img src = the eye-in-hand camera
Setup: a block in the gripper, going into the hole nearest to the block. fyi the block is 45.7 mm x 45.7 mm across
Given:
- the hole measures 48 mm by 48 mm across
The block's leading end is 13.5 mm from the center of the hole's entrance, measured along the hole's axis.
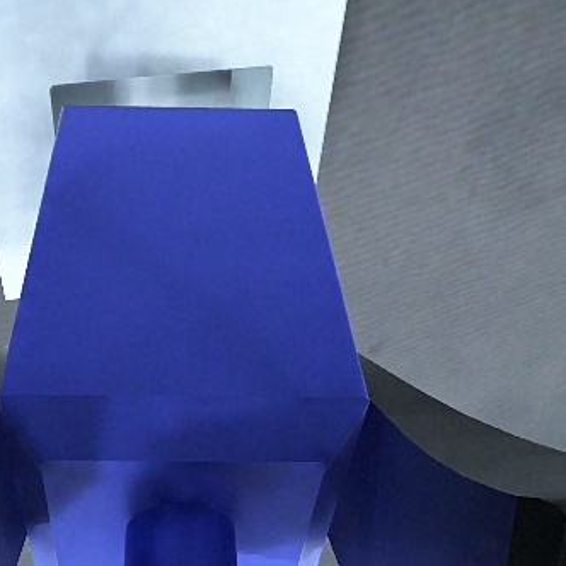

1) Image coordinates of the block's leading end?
[177, 194]

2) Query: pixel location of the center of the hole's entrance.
[164, 168]

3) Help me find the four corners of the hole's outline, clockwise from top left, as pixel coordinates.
[49, 85], [274, 64], [255, 233], [69, 258]

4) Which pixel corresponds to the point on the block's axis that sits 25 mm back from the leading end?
[178, 275]

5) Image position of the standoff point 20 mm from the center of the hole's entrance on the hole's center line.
[183, 222]

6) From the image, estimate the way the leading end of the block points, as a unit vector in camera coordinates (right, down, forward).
[-0.01, -0.65, 0.76]

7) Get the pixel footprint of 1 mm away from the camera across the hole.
3.5

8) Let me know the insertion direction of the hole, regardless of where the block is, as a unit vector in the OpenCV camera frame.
[-0.21, -0.63, 0.74]

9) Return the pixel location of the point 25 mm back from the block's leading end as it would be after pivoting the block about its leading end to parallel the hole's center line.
[204, 274]

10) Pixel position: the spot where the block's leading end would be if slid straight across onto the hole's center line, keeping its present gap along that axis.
[176, 203]

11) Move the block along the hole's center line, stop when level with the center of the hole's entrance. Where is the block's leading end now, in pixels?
[165, 159]

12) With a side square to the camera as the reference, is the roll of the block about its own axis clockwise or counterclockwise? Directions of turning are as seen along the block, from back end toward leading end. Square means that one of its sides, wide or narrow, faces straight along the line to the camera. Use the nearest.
clockwise

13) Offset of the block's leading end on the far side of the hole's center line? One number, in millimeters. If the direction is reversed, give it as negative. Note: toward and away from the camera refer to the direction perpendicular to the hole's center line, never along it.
-2.4

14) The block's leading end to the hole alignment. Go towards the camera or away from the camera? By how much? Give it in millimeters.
2.4 mm away

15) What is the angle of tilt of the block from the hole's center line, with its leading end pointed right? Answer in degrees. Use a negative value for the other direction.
11

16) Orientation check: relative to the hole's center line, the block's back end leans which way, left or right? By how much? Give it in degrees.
11° left

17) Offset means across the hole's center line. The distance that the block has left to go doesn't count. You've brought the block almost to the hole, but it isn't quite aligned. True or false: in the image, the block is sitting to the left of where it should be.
False

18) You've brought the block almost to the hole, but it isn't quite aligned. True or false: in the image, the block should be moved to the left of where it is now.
True

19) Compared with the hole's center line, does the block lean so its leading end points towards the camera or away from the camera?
away

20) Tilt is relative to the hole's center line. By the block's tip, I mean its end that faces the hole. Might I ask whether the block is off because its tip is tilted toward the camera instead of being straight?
No

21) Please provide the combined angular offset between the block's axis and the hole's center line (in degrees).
12
